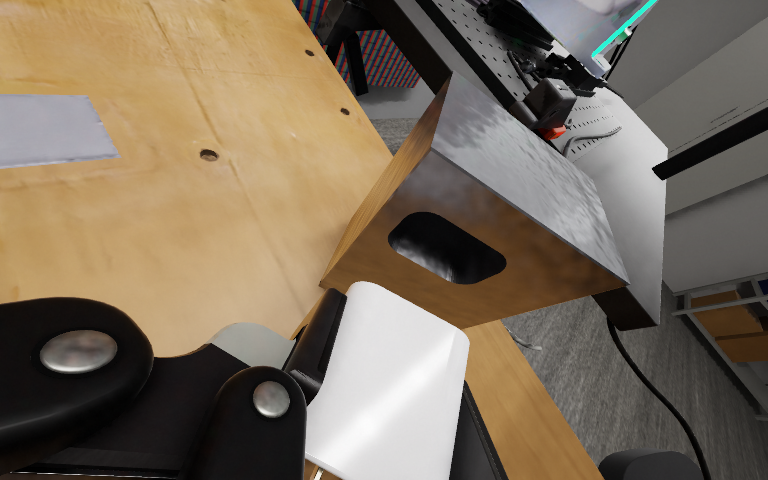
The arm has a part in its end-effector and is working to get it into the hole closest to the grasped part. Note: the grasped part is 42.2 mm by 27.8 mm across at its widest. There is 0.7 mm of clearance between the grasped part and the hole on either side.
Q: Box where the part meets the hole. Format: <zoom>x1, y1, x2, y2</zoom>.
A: <zoom>280, 100, 660, 480</zoom>
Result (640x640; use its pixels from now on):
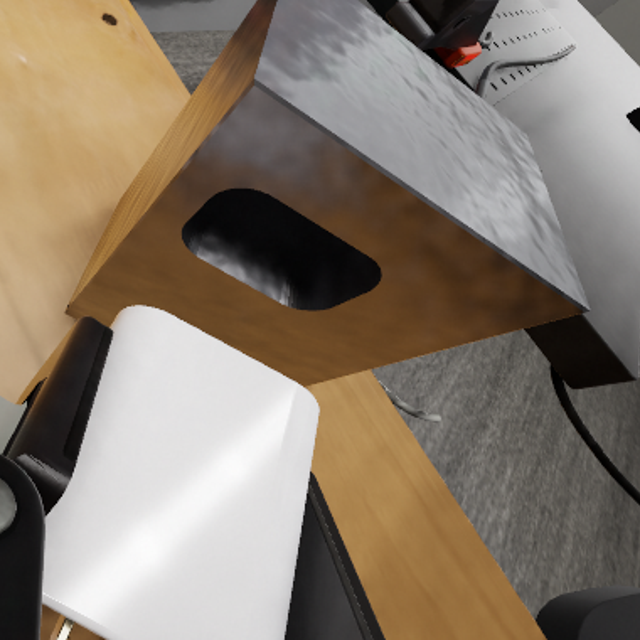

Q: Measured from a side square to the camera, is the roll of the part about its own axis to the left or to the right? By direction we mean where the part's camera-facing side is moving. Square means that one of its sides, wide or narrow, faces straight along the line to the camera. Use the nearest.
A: Right

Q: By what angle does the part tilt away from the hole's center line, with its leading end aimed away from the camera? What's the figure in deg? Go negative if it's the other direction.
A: 6.6

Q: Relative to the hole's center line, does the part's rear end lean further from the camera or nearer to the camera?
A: Nearer

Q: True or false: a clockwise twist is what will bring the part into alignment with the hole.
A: True

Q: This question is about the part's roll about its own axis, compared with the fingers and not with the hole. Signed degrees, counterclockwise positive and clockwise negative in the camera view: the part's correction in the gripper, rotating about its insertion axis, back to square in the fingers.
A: -12.3°

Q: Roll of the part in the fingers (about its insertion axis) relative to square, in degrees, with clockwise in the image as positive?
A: -12.3°

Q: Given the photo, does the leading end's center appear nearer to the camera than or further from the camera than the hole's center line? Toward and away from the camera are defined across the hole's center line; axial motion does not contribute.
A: Further

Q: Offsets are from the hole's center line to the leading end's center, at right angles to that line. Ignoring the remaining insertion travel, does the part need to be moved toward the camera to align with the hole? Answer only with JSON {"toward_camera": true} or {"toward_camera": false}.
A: {"toward_camera": true}
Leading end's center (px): (205, 374)
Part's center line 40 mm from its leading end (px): (114, 623)
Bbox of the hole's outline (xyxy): [181, 188, 381, 310]
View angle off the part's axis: 62.8°
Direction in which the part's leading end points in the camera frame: [0.36, -0.65, 0.66]
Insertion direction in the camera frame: [0.27, -0.75, 0.60]
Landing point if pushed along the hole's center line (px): (233, 259)
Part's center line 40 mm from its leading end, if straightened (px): (143, 635)
